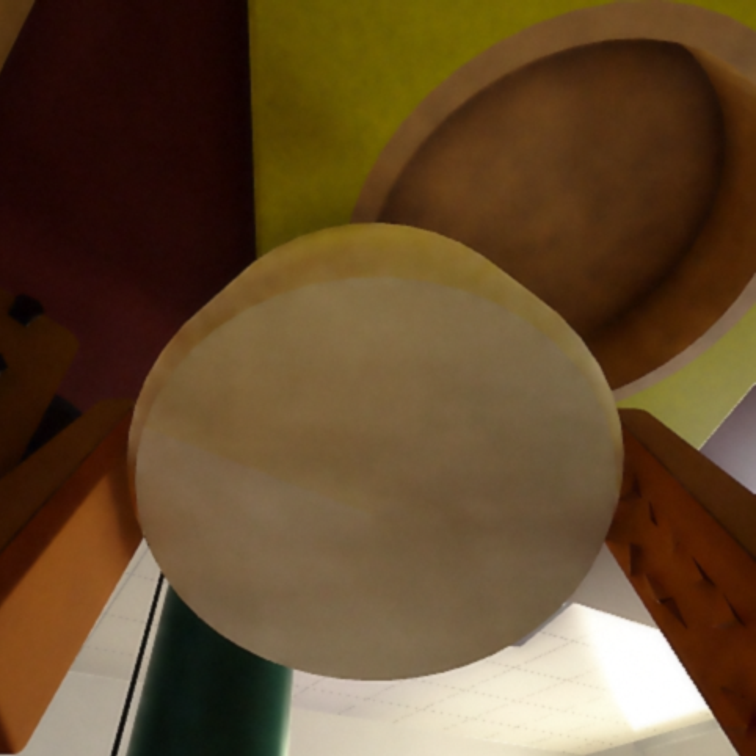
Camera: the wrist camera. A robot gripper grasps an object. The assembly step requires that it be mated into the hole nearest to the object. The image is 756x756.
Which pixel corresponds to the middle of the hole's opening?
(562, 272)

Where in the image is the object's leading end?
(370, 415)

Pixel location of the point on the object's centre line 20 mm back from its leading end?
(373, 496)

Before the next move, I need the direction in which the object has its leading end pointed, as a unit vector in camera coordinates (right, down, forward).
[0.01, -0.40, 0.91]

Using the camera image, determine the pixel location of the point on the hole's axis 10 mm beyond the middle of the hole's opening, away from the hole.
(586, 316)

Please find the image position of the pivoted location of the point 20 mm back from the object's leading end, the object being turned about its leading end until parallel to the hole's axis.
(377, 542)

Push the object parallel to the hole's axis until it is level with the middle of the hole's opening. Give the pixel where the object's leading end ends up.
(368, 364)

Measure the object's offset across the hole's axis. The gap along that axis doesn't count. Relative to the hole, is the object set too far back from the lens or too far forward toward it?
Too far back from the lens, 6.4 mm.

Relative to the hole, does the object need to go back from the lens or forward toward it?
Forward toward the lens, 6.4 mm.

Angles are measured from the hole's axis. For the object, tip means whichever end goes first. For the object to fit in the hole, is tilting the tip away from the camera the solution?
No

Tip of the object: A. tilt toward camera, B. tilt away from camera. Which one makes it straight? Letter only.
A

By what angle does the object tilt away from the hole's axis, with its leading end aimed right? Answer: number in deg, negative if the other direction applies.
-5

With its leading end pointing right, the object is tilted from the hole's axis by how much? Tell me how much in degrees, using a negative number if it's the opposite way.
-5
